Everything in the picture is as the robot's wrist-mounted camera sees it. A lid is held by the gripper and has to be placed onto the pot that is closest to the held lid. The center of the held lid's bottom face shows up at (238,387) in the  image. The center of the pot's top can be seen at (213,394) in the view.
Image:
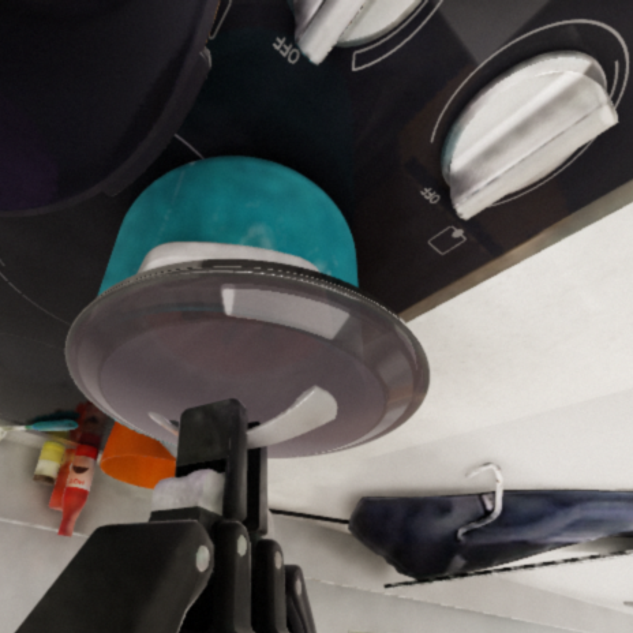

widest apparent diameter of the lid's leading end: 348 px
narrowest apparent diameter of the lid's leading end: 186 px
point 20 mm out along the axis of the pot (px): (207,441)
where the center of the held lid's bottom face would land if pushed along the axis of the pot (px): (240,371)

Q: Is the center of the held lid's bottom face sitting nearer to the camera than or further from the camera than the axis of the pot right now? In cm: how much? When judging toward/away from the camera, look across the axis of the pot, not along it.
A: nearer, 1.82 cm

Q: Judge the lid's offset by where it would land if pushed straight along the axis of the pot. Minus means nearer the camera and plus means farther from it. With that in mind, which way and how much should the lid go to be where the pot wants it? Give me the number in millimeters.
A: +18.2 mm

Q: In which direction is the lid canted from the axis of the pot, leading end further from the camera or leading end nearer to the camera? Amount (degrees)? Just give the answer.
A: nearer, 1°

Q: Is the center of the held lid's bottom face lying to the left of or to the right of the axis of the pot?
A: right
